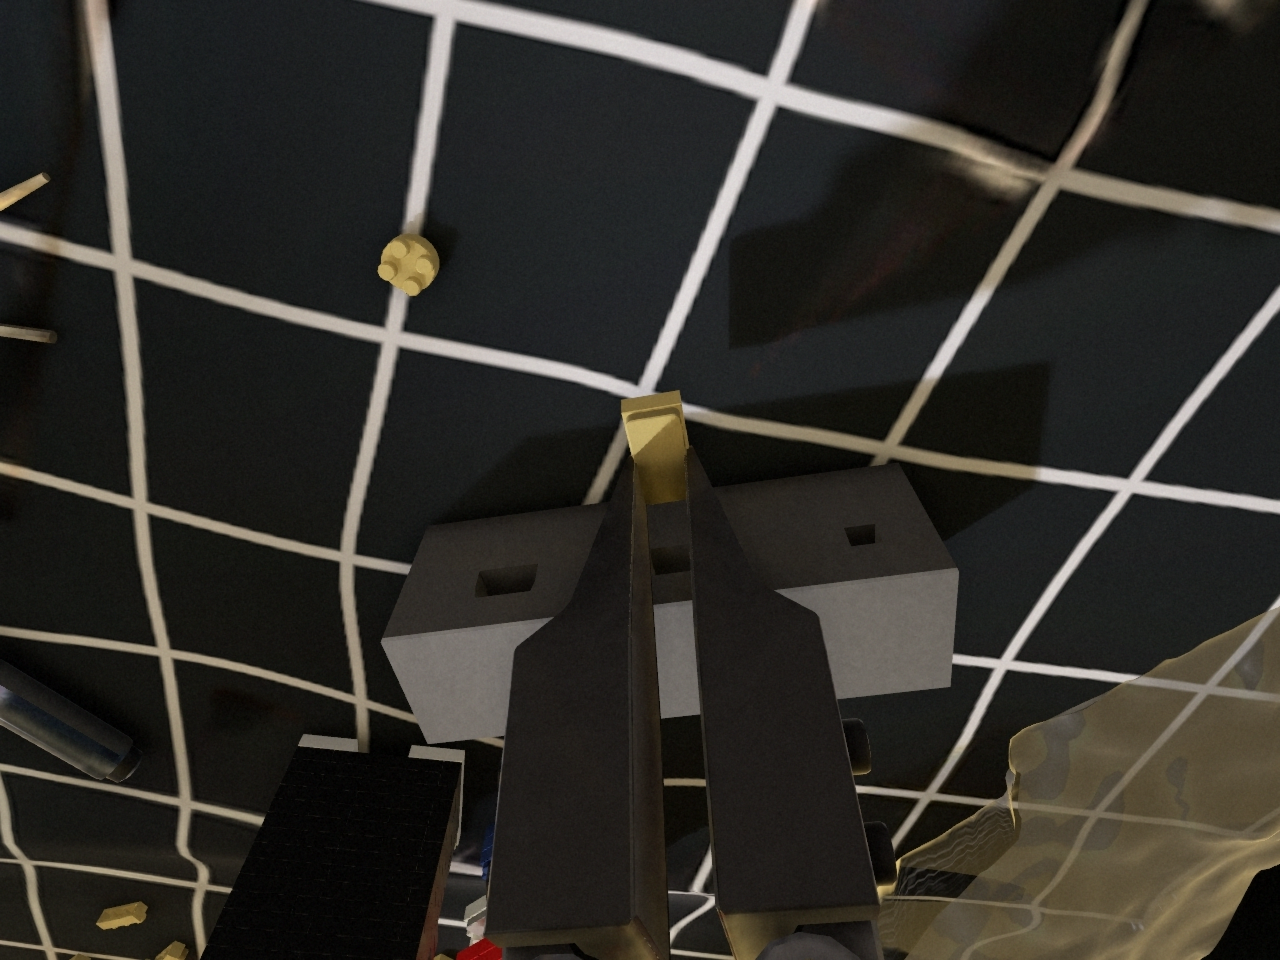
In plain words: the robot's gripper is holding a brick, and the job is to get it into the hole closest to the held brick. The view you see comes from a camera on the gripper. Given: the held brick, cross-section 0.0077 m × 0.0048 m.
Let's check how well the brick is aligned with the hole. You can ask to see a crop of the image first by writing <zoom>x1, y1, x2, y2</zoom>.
<zoom>470, 330, 840, 700</zoom>
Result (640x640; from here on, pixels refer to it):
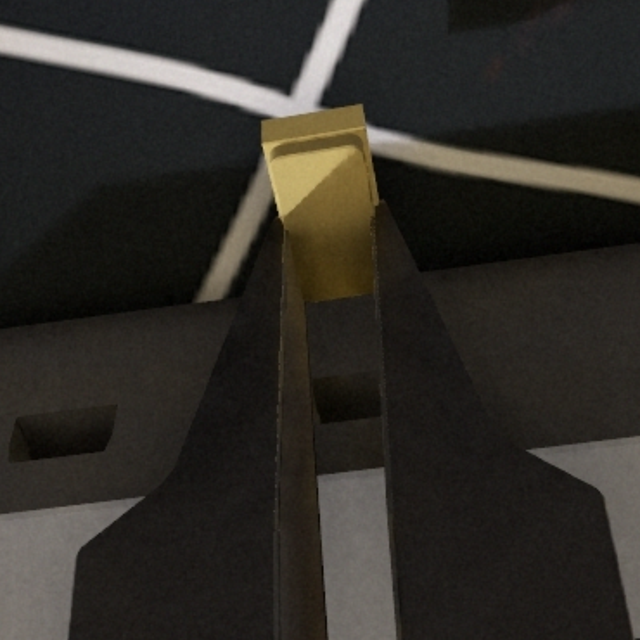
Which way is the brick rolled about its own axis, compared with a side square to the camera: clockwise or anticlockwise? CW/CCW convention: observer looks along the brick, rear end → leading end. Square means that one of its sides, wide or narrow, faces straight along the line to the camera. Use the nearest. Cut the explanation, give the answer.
Clockwise
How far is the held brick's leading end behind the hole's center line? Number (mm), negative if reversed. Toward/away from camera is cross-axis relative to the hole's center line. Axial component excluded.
-3
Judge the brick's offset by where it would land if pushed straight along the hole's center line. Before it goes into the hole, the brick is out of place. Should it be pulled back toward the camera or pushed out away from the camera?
Pushed out
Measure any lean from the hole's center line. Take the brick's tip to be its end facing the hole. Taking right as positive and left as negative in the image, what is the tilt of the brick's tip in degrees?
2°
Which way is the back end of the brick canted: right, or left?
It's canted left.
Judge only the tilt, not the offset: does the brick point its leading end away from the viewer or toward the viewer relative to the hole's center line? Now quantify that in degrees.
9° away
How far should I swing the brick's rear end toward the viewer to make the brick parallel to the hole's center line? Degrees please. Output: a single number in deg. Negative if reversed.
-9
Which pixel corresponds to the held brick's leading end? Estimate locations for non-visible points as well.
(344, 282)
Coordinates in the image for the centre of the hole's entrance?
(364, 394)
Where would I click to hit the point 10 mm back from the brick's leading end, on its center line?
(324, 187)
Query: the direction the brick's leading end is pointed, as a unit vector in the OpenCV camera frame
[0.18, 0.74, 0.65]
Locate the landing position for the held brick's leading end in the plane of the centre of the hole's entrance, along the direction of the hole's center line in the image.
(367, 417)
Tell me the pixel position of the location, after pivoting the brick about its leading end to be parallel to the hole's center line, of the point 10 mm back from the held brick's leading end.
(326, 175)
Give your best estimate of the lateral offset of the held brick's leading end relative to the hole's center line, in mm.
3
